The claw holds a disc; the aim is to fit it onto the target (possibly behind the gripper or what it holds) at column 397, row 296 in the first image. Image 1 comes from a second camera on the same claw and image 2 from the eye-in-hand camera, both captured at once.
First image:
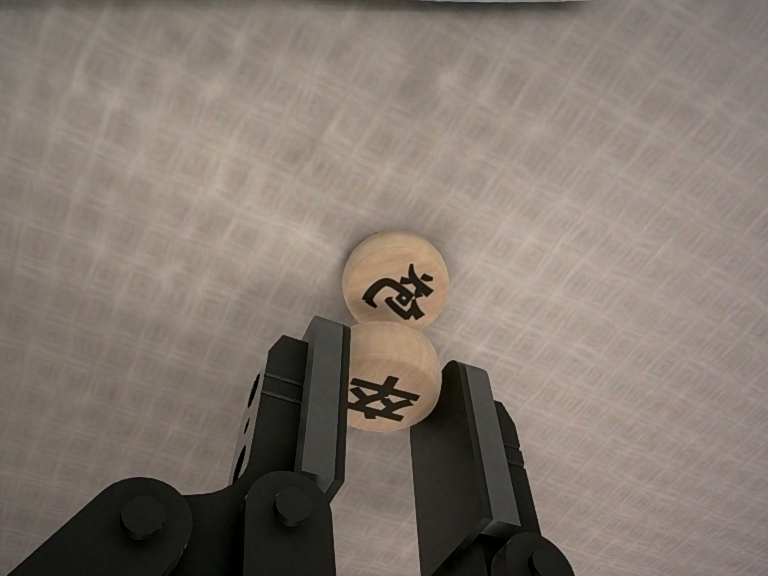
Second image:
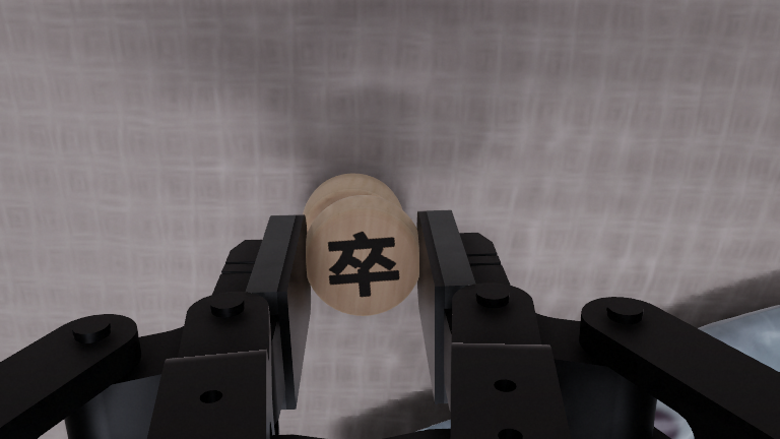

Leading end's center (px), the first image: (380,357)
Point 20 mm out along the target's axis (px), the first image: (408,350)
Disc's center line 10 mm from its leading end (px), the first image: (380,395)
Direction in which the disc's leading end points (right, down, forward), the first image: [0.00, -0.66, 0.75]
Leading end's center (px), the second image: (363,246)
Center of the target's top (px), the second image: (352,236)
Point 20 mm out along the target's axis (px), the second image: (350,282)
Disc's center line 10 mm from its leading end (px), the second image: (363,263)
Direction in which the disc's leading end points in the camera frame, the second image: [-0.03, -0.31, 0.95]
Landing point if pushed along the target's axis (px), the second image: (364,211)
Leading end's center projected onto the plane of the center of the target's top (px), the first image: (375,314)
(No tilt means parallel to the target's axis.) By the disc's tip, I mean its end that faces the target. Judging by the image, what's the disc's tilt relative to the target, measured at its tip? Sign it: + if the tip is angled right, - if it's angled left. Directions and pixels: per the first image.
6°
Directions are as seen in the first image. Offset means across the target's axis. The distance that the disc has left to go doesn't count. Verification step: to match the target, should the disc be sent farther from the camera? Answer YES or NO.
NO
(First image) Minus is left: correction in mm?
5.8 mm
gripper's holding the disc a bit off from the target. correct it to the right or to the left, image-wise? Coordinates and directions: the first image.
to the right
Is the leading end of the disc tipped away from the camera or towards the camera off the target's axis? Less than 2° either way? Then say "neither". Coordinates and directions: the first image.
Towards
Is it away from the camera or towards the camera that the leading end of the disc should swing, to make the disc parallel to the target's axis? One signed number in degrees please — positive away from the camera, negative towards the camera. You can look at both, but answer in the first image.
8
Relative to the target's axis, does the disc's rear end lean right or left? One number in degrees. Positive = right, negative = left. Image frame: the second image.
0
